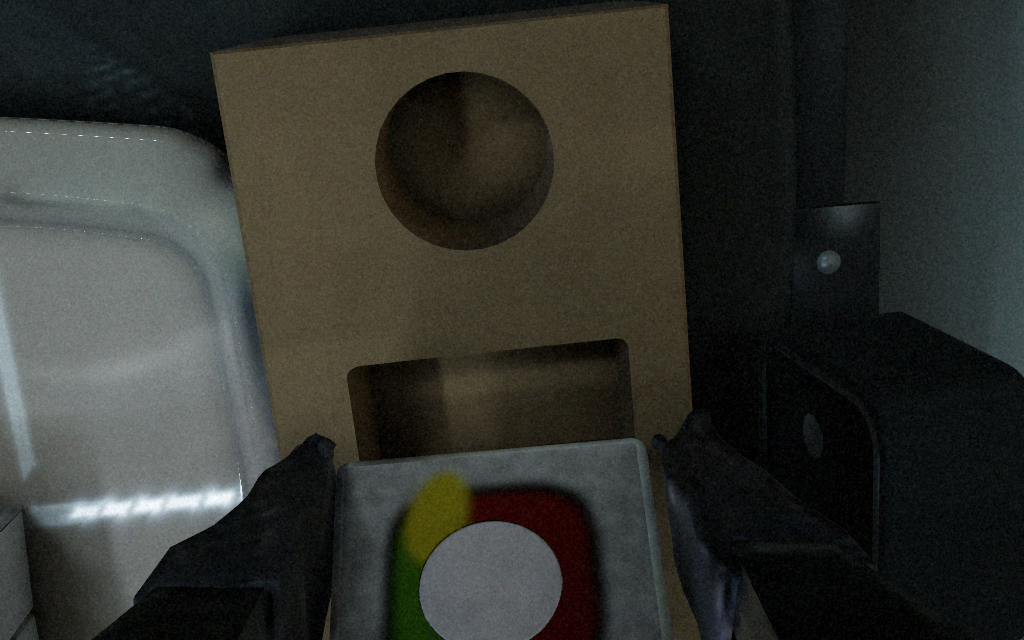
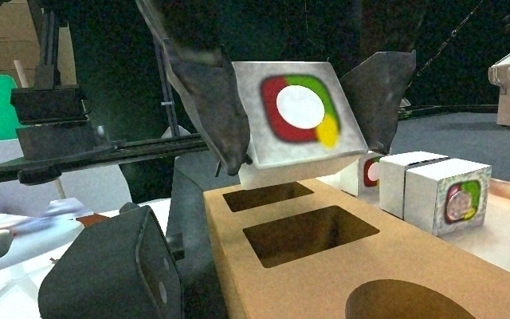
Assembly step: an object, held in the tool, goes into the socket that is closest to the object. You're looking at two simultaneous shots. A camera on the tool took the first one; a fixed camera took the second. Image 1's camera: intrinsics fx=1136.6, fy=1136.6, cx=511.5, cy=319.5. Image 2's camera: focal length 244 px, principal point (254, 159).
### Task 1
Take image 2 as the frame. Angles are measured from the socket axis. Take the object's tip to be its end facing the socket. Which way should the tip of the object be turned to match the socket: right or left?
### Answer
Left
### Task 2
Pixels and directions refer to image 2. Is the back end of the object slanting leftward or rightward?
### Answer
It slants leftward.
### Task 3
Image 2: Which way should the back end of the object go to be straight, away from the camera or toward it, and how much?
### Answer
Toward the camera, 31 degrees.
